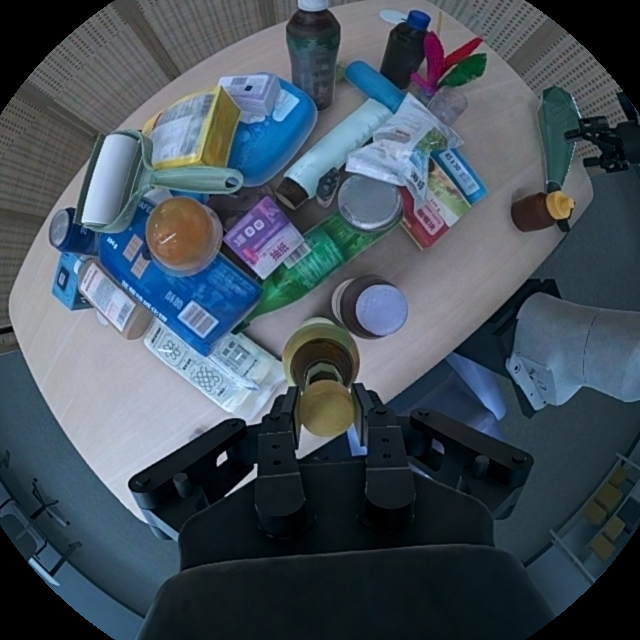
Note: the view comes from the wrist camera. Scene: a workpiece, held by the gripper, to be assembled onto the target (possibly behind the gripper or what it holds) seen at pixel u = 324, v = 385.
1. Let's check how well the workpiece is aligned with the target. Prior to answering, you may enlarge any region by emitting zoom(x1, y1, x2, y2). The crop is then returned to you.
zoom(260, 340, 370, 450)
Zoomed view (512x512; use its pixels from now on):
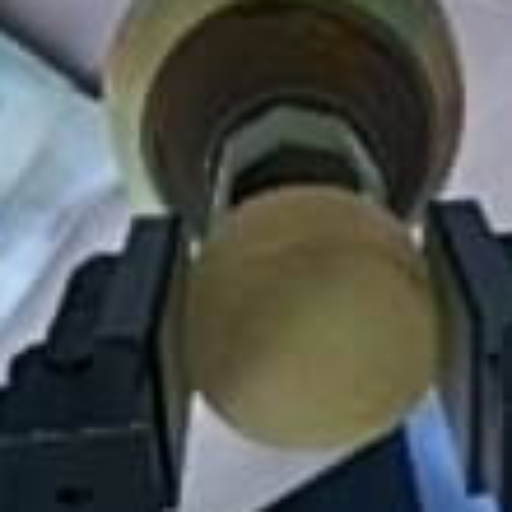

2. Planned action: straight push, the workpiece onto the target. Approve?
No. Tilt the workpiece's back end 3° towards the camera, pivoting on its leading end. Move the workpiece 2.0 mm towards the camera. Then slide it straight on.

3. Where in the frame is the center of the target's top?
(298, 213)

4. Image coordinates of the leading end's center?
(308, 292)

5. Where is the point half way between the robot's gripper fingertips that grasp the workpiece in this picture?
(310, 297)

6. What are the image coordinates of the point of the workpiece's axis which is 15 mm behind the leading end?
(313, 350)

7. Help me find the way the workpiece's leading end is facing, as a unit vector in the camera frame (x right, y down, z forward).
[-0.02, -0.16, 0.99]

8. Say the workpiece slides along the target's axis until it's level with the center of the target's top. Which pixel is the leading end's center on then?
(301, 225)

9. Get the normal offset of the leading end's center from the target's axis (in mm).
2.0 mm

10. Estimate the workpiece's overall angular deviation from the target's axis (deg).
3°
